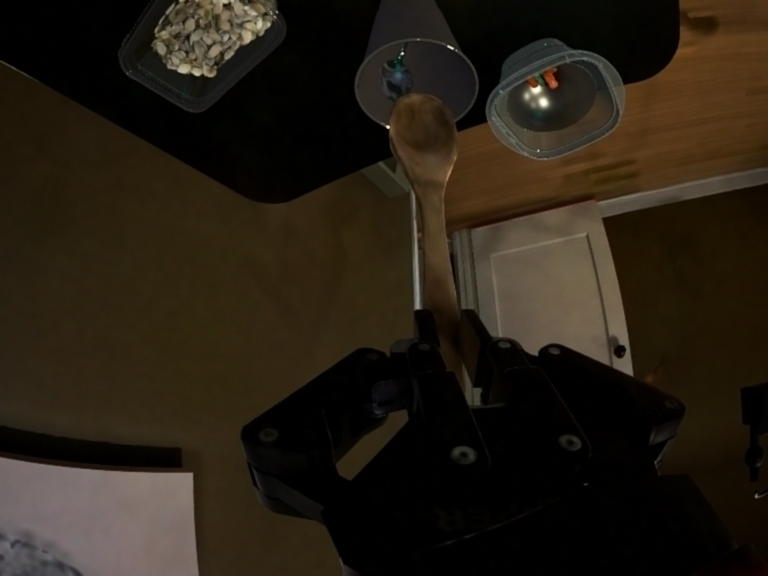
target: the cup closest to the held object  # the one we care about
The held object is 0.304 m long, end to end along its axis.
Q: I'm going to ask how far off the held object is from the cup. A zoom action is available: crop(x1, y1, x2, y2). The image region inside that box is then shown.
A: crop(270, 0, 510, 240)
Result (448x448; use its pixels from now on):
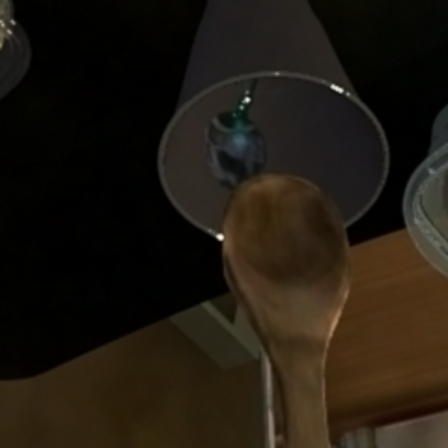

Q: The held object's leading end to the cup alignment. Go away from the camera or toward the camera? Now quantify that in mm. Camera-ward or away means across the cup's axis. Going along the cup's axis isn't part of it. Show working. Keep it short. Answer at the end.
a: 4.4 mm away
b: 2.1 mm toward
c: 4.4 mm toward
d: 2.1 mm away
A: Leading end at (278, 179), cup at (274, 169)
Gap along the axis ≈ 12.3 mm
Pushed straight in, it lands at (276, 161)
Its miss has a component of 8.0 px toward the camera
Scale that way ≈ 1.8 px/mm
Offset = 8.0 / 1.8 = 4.4 mm
Final answer: a

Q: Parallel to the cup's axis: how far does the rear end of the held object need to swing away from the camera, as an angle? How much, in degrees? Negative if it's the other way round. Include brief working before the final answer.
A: If it were straight, the held object would be seen about 39° from end-on
It's seen about 37° from end-on
Its rear end leans 39 - 37 = 2° toward the camera, so its leading end points away from the camera
Final answer: 2
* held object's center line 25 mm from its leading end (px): (282, 218)
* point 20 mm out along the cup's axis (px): (277, 199)
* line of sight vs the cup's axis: 38°
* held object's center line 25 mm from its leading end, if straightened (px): (282, 219)
